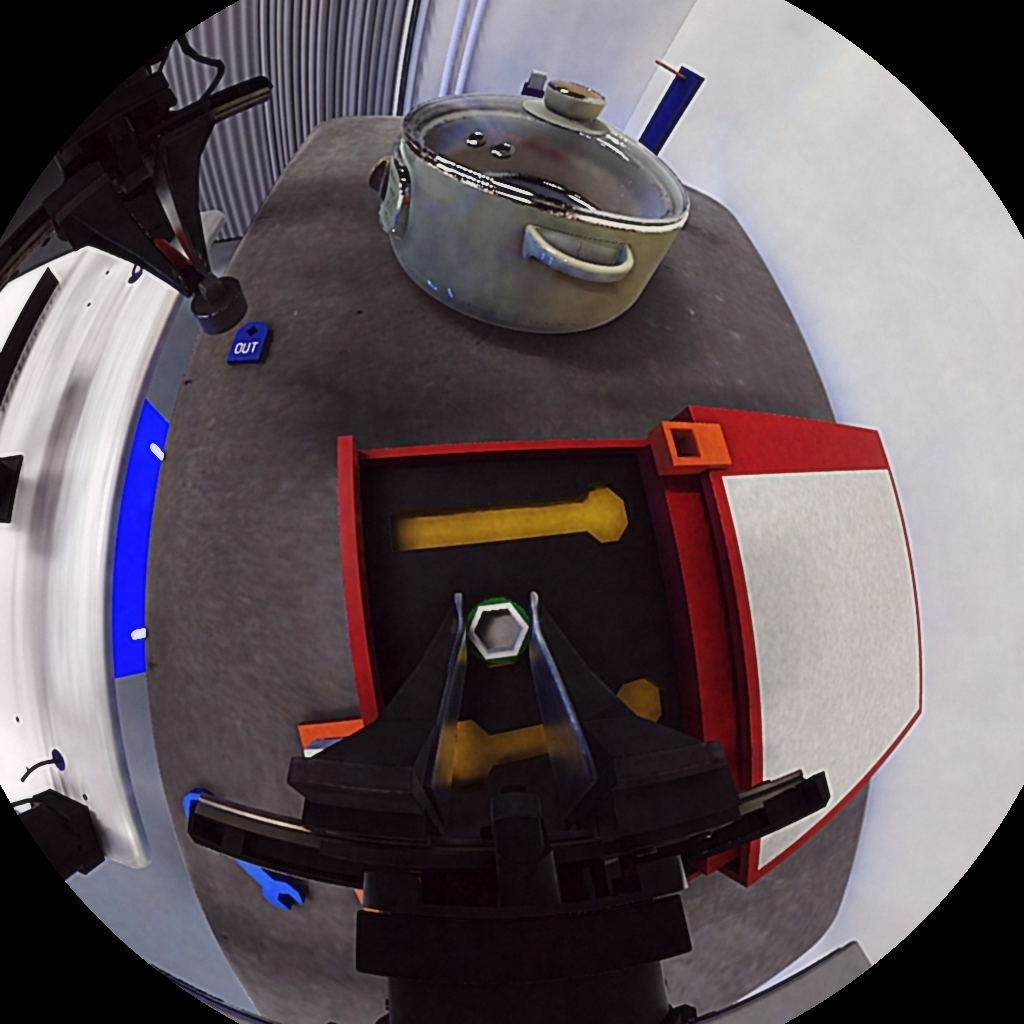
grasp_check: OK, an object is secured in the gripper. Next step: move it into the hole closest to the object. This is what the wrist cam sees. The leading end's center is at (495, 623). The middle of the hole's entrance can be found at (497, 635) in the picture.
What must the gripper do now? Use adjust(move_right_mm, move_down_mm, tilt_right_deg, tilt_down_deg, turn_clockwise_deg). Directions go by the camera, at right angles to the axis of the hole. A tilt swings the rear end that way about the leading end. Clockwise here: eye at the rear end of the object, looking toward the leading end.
adjust(2.2, 5.0, 9, -5, 0)
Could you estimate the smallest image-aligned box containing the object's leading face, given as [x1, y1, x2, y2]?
[466, 595, 523, 651]
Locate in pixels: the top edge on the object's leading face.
(495, 594)
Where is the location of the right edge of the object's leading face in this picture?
(523, 624)
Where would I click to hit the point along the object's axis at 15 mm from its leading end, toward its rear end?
(496, 628)
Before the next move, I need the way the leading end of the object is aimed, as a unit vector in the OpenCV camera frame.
[-0.08, 0.17, 0.98]
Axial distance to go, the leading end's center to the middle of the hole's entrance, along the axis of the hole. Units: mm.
Unclear when looking along the axis: roughly 0 to 14 mm. A side view would settle it.
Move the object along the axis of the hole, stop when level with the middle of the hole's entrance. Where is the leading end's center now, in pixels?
(492, 623)
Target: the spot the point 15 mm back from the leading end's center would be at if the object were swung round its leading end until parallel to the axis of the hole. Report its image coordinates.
(503, 624)
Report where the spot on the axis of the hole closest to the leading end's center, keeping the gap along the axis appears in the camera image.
(500, 636)
